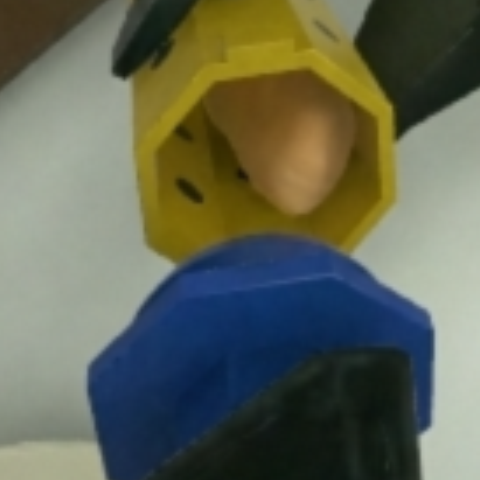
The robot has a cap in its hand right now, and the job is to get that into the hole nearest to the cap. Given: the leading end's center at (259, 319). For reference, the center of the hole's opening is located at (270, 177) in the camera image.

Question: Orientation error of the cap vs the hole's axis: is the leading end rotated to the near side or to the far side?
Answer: Near side
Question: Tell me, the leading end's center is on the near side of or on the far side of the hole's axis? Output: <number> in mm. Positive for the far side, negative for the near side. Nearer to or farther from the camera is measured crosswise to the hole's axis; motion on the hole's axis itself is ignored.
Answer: 6
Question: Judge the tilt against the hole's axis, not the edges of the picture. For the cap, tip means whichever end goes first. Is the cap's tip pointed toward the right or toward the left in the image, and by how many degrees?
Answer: Toward the right, 5°
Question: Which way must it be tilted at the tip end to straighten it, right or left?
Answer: left
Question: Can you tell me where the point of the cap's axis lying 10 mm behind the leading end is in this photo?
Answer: (265, 377)
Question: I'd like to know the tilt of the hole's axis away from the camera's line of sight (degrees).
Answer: 31°
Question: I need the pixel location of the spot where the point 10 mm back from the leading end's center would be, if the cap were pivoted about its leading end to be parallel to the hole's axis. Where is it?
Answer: (269, 366)
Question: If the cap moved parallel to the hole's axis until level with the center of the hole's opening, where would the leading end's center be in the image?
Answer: (237, 217)
